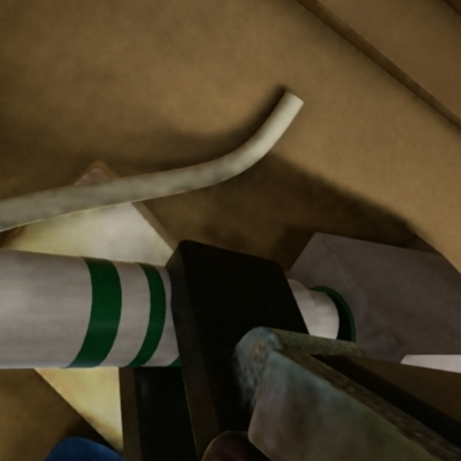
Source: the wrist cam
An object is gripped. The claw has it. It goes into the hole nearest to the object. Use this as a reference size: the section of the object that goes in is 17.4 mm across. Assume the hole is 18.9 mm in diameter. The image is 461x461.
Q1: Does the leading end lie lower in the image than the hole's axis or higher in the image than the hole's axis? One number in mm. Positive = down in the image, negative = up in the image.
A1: -2.7
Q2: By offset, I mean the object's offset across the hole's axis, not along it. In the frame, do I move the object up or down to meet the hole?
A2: down
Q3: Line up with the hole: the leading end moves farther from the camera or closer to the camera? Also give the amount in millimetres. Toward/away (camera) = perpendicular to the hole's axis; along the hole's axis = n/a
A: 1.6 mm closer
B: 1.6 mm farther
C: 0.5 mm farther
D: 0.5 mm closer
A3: B
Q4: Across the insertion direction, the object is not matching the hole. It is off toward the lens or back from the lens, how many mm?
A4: Toward the lens, 1.6 mm.
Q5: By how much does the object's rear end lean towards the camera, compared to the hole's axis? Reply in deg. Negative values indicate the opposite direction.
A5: 0
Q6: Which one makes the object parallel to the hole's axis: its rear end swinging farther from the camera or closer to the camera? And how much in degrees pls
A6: 0°
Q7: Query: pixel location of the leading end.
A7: [317, 322]
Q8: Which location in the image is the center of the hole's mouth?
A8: [319, 335]
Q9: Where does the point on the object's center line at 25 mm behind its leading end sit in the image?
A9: [226, 318]
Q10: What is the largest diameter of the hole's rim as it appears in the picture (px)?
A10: 89
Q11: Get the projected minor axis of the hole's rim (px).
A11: 61
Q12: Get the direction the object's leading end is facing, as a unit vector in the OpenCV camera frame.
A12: [0.75, 0.22, 0.63]
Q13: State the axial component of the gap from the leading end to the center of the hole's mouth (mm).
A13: 2.4
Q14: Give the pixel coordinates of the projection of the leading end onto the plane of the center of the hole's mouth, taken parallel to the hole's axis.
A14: [324, 322]
